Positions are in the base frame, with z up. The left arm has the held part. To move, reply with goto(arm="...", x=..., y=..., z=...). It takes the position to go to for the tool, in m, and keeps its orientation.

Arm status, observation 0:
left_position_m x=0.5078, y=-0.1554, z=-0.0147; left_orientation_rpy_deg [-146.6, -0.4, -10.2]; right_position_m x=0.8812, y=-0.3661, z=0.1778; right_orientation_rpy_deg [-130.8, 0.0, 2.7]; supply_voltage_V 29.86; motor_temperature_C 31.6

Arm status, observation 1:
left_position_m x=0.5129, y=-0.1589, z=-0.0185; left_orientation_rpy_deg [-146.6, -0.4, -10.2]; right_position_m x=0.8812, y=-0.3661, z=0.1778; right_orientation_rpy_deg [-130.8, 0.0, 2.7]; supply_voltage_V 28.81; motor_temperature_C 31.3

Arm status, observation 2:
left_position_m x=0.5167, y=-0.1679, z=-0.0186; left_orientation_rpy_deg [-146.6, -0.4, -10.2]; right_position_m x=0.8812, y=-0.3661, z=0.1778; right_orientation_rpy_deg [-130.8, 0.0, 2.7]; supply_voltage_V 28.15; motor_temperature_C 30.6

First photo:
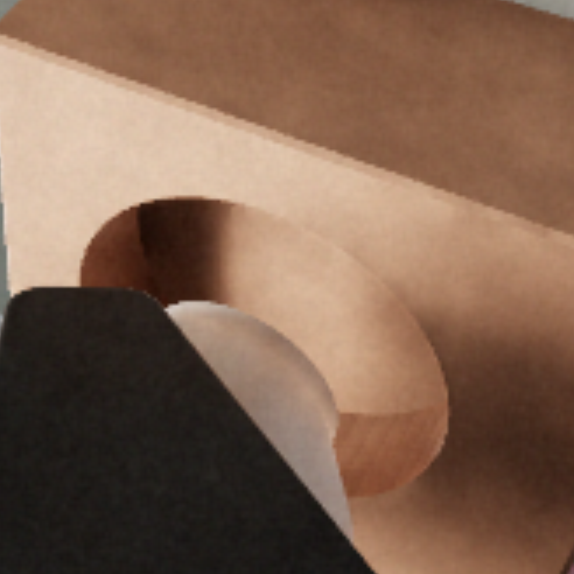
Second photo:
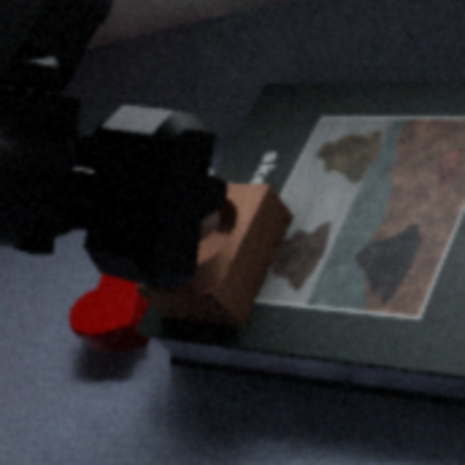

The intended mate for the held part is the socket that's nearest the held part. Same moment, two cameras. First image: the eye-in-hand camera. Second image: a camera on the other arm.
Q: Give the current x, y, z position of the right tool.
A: x=0.8812, y=-0.3661, z=0.1778
